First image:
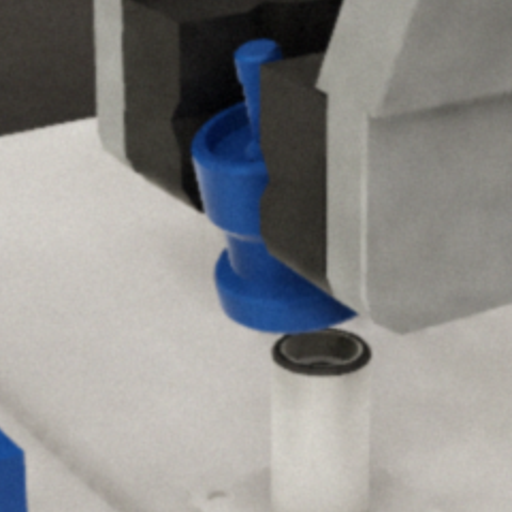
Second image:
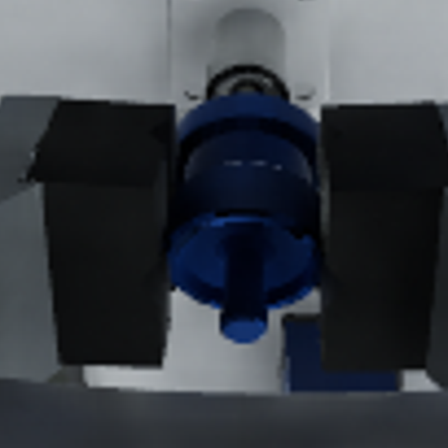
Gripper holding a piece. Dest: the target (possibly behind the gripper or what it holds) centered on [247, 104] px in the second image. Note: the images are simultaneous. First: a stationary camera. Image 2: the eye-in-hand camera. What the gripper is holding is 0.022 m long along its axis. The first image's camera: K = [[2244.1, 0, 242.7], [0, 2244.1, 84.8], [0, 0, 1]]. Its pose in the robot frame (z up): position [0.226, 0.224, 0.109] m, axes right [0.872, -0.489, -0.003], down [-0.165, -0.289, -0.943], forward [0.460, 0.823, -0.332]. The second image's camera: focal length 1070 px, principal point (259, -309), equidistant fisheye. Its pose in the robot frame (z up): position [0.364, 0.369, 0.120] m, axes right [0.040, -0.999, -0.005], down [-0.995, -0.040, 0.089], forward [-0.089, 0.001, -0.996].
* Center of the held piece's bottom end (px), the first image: (306, 289)
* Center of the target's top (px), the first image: (321, 347)
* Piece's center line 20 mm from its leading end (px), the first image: (261, 74)
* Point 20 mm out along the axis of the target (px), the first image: (323, 124)
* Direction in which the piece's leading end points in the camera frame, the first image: [0.19, 0.89, 0.42]
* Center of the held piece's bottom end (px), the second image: (248, 147)
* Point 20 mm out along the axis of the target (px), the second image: (243, 214)
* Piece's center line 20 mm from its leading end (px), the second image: (242, 310)
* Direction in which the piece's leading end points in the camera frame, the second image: [0.01, -0.30, 0.95]
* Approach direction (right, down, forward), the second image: [0.01, -0.09, 1.00]
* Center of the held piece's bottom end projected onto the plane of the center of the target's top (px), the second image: (249, 119)
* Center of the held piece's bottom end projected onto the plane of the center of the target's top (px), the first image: (306, 353)
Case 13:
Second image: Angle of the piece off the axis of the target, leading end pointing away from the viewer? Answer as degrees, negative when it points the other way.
-12
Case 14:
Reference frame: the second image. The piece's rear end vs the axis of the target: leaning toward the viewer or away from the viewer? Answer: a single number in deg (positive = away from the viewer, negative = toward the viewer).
12
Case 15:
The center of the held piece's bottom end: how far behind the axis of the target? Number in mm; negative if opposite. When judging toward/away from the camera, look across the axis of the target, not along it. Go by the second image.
2
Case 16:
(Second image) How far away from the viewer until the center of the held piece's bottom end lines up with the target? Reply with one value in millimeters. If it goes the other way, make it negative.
-2
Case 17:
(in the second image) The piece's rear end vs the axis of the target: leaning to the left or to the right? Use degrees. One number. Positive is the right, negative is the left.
0
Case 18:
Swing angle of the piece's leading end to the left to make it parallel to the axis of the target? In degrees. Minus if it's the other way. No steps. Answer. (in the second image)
0
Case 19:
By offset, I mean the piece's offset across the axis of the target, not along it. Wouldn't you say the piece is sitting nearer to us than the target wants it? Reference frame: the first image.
Yes
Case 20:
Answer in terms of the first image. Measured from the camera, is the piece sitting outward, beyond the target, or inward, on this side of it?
Inward
